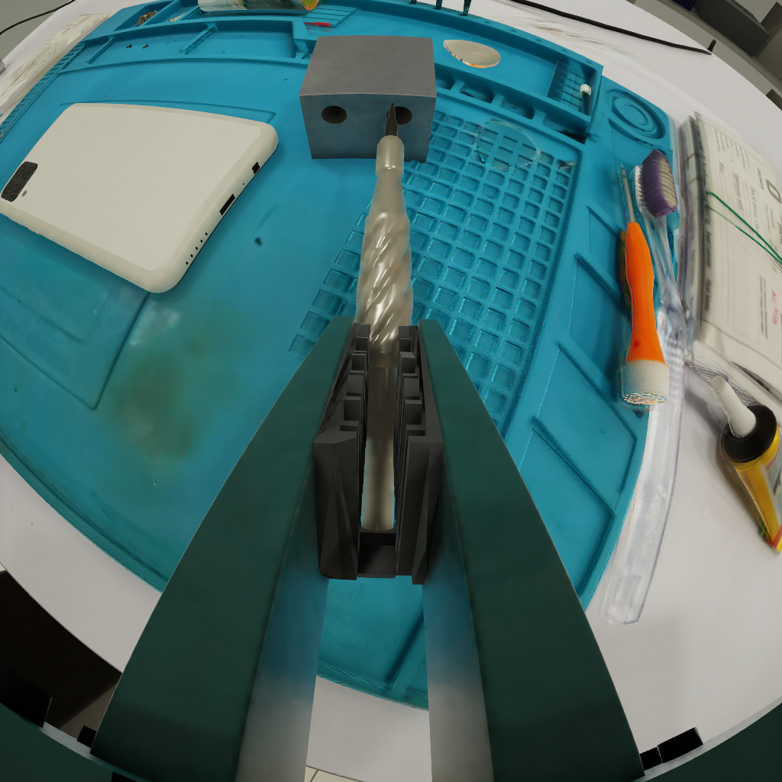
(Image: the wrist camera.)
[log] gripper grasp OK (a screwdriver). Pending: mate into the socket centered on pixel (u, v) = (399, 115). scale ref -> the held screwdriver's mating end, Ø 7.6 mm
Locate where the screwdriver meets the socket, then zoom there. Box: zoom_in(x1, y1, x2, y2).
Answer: zoom_in(320, 40, 440, 160)
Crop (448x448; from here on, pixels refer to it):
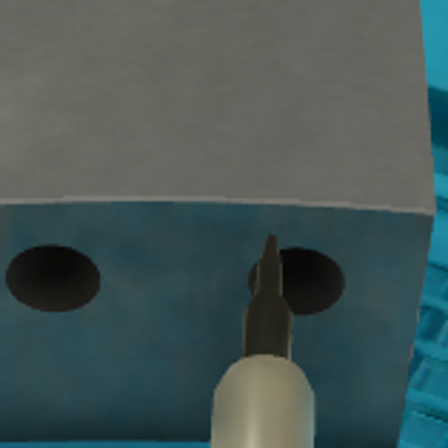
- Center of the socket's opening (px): x=296, y=282
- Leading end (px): x=271, y=237
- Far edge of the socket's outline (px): x=294, y=315
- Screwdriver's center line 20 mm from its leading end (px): x=264, y=399
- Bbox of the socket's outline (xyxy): [248, 247, 344, 315]
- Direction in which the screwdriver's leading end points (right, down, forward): [0.03, -0.99, 0.11]
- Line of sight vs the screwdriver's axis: 41°
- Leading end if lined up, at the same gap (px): x=295, y=302
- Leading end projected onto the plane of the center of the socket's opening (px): x=272, y=217

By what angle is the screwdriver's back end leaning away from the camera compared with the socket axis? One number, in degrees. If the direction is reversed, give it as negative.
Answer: 3

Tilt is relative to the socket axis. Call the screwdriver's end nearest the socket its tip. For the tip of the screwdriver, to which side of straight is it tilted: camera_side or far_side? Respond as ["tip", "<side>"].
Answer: ["tip", "camera_side"]

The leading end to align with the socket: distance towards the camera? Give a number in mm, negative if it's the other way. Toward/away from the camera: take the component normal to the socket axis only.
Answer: -7.7

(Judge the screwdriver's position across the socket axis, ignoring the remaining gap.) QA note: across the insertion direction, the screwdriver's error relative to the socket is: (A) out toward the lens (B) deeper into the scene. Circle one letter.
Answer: A
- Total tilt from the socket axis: 3°
